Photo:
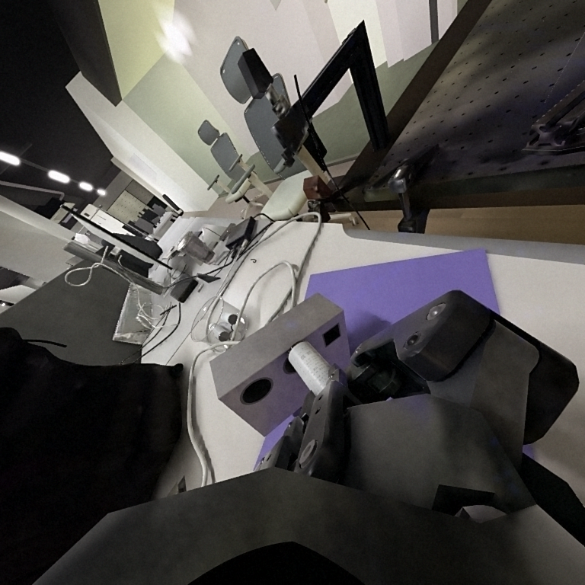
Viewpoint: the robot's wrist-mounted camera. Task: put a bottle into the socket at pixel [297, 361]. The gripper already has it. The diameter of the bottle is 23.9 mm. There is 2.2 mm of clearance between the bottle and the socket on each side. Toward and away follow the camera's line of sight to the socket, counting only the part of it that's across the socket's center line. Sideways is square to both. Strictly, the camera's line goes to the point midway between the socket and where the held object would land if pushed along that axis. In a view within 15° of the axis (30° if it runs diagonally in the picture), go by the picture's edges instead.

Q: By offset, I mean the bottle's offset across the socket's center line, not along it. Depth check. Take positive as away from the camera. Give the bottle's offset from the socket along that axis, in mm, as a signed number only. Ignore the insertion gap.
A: -21.5

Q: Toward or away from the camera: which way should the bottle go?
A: Away from the camera

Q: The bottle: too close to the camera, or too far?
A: Too close
